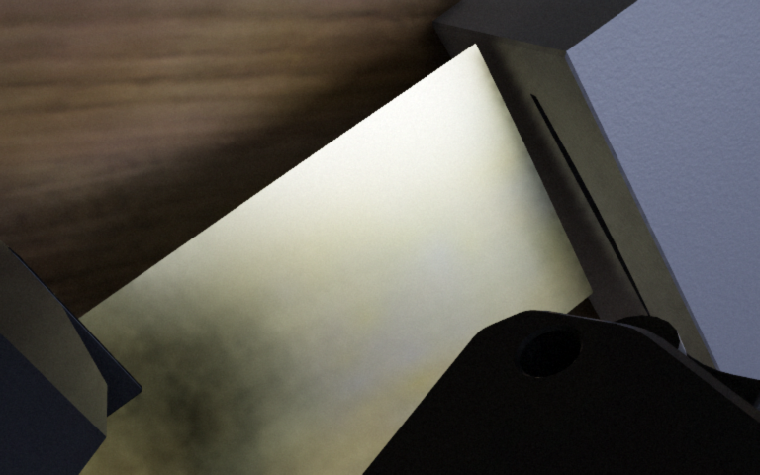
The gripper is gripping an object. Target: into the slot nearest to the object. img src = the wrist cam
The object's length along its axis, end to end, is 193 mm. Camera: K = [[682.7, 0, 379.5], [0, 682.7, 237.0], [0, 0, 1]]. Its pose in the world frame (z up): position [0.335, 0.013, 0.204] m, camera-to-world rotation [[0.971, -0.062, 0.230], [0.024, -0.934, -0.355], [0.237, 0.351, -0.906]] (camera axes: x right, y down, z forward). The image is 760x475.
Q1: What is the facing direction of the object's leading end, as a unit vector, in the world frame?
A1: [0.84, 0.51, -0.15]
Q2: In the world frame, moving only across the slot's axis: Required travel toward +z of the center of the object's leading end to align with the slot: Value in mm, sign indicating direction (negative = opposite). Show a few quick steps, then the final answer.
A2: Move toward the bottom of the picture ≈ 20.2 mm, along [0.48, -0.70, 0.53]
Move away from the viewer ≈ 0.9 mm, along [0.30, -0.44, -0.85]
z: 20.2 × 0.53 + 0.9 × -0.85 = 9.9 mm
Answer: +9.9
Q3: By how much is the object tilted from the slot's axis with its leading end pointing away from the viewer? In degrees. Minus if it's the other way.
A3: +9
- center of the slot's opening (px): [605, 229]
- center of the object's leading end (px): [541, 179]
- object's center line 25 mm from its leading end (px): [466, 235]
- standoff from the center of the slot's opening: 5.8 mm
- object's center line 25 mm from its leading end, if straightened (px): [463, 235]
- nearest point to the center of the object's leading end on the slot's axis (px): [587, 242]
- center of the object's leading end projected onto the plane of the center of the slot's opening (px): [559, 166]
